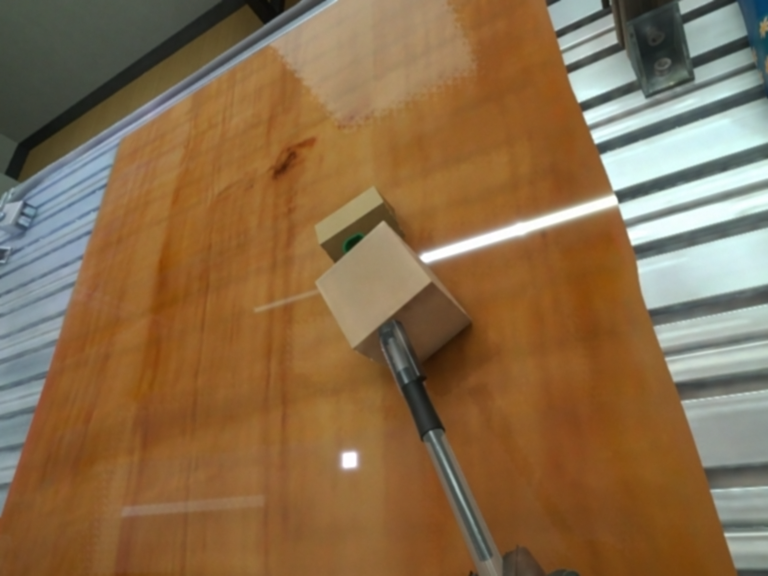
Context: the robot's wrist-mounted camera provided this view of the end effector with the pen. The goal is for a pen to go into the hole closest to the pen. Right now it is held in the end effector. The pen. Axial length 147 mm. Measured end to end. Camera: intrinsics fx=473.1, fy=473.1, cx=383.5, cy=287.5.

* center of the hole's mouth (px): x=355, y=245
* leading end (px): x=388, y=327
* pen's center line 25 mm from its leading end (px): x=403, y=362
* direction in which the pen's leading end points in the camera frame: [-0.30, -0.63, 0.72]
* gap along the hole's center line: 101.6 mm
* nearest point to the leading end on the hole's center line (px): x=388, y=326
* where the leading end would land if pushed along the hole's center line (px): x=356, y=246
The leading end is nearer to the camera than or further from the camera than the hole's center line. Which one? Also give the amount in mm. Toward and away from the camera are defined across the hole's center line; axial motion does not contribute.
0.4 mm further
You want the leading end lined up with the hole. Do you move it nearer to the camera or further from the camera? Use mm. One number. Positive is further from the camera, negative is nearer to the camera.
-0.4
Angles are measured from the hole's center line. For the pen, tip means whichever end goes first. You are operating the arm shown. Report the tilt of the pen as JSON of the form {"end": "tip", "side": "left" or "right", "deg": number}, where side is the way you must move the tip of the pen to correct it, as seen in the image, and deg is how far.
{"end": "tip", "side": "right", "deg": 2}
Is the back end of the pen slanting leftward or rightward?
It slants rightward.
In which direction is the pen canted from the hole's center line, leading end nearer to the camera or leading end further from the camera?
nearer
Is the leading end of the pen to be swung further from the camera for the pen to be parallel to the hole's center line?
yes
